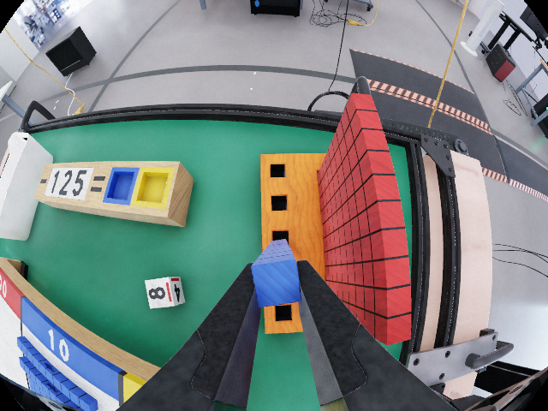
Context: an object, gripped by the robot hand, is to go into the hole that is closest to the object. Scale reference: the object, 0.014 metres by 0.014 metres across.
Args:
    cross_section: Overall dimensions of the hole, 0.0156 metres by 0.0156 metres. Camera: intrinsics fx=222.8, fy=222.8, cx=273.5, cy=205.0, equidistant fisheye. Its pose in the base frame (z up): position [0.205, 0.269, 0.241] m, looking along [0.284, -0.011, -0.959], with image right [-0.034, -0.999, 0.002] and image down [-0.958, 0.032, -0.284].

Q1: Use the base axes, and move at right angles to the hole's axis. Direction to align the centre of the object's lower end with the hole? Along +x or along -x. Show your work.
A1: Move right ≈ 1.1 mm, along [-0.03, -1.00, 0.00]
Move down in the image ≈ -8.8 mm, along [-1.00, 0.03, 0.00]
x: 1.1 × -0.03 + -8.8 × -1.0 = 8.8 mm
Answer: +x
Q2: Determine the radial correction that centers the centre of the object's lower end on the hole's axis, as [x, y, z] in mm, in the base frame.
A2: [8.8, -1.4, 0.0]
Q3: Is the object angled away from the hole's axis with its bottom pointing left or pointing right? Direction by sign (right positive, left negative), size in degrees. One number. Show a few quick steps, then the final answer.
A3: Bottom at x=279, y=247
50 mm back along its center line: x=279, y=253
If it were straight, that would be at x=281, y=240
The difference has a component of 2.4 px left
At about 1.41 px/mm, that's 2.4 / 1.41 = 1.7 mm
Its top leans asin(1.7 / 50) = 2° that way, so its bottom points right
Answer: 2
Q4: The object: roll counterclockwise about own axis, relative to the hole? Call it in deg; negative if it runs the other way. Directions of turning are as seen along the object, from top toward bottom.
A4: 7
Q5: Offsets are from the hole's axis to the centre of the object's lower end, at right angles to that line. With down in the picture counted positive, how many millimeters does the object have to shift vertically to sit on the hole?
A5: -8.8 mm
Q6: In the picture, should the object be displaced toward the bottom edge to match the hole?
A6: No
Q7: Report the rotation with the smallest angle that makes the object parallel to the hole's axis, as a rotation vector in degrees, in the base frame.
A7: [2, 10, 0]
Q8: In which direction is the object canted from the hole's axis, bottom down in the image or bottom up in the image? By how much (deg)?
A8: Up, 11 degrees
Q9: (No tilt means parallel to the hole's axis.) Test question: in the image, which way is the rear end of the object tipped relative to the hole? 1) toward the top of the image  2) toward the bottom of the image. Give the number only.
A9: 2
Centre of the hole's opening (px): x=280, y=238
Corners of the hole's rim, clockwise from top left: x=271, y=230, x=288, y=230, x=289, y=246, x=272, y=247
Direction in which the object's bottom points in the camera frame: [0.03, 0.10, 0.99]
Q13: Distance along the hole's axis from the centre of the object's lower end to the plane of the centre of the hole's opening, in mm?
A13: Hard to tell when looking along the axis: roughly 0 to 14 mm. A side view would help.
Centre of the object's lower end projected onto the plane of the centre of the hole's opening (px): x=279, y=247
